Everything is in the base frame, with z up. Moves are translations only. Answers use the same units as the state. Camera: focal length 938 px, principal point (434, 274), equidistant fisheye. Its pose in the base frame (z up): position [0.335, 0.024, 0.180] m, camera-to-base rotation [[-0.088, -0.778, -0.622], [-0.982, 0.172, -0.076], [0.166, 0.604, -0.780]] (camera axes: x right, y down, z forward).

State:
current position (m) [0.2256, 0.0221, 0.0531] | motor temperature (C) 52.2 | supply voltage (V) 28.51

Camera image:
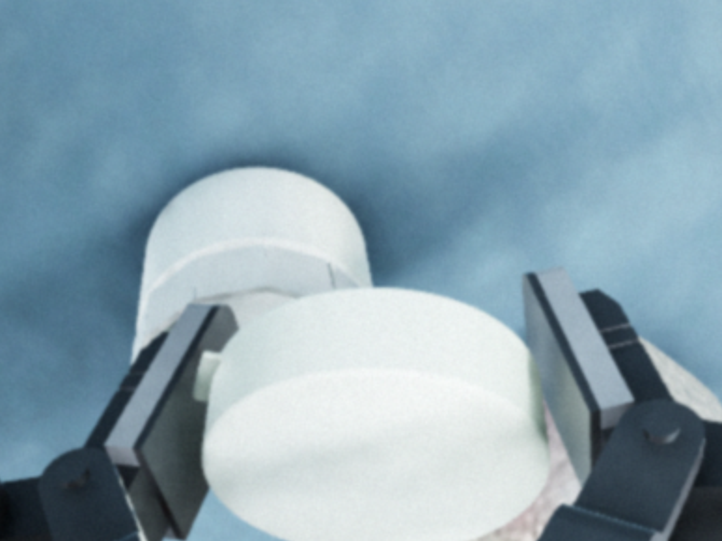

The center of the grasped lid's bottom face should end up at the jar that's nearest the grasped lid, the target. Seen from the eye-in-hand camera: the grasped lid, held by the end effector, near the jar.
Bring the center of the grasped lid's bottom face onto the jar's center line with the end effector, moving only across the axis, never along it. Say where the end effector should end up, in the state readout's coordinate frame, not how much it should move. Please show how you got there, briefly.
Now at [0.2256, 0.0221, 0.0531]
Move by [-0.0190, 0.0228, 0.0000]
x: 0.2256 - 0.0190 = 0.2066
y: 0.0221 + 0.0228 = 0.0449
z: 0.0531 + 0.0000 = 0.0531
=> [0.2066, 0.0449, 0.0531]

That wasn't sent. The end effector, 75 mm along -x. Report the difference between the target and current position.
[-0.0750, 0.0000, 0.0000]

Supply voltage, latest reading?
28.51 V
